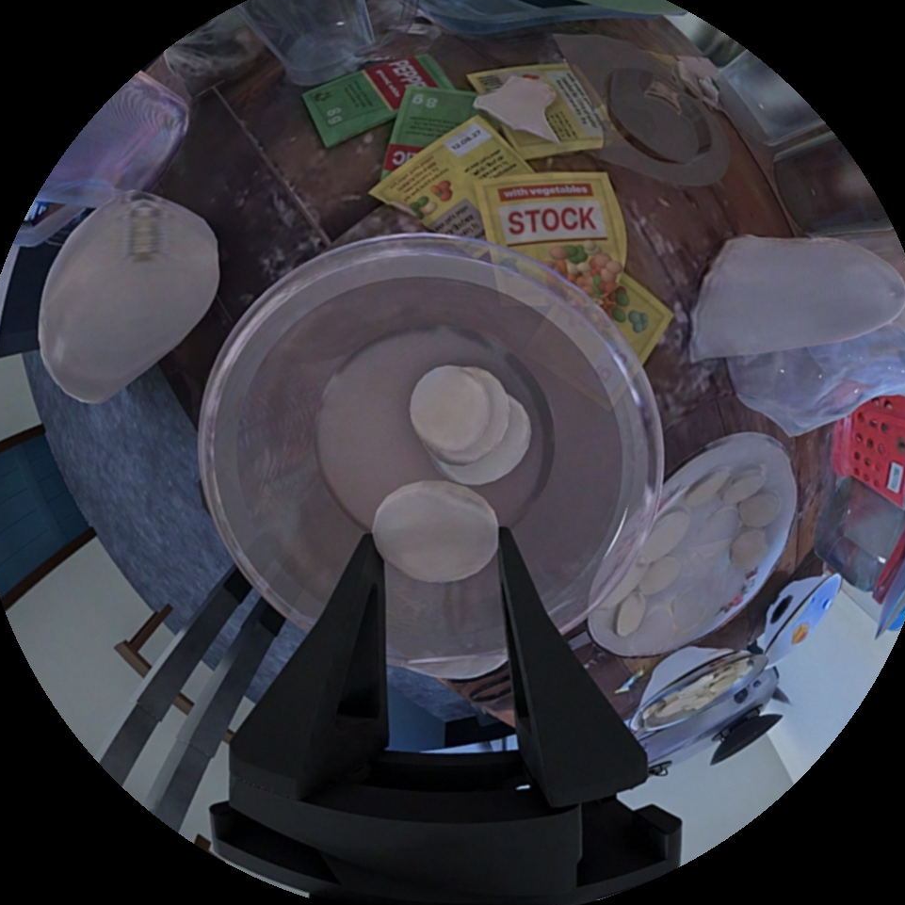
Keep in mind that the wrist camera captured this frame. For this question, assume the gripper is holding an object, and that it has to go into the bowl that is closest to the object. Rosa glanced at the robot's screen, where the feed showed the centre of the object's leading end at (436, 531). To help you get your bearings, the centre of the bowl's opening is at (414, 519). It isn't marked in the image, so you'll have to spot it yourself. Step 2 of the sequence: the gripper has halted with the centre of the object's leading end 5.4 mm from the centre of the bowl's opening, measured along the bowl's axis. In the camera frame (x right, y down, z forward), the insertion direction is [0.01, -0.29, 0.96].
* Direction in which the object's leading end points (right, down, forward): [0.00, -0.45, 0.90]
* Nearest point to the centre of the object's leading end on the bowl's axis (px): (412, 528)
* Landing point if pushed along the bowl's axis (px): (437, 522)
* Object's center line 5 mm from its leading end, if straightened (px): (435, 540)

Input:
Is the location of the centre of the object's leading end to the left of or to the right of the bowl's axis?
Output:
Right

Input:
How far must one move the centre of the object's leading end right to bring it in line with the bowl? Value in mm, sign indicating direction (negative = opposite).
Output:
-8

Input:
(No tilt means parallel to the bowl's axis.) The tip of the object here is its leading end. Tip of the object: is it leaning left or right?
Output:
Left.

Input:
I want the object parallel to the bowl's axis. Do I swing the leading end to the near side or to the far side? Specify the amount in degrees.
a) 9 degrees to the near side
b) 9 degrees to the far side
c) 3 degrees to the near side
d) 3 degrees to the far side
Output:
b

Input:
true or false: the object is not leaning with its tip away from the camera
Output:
true
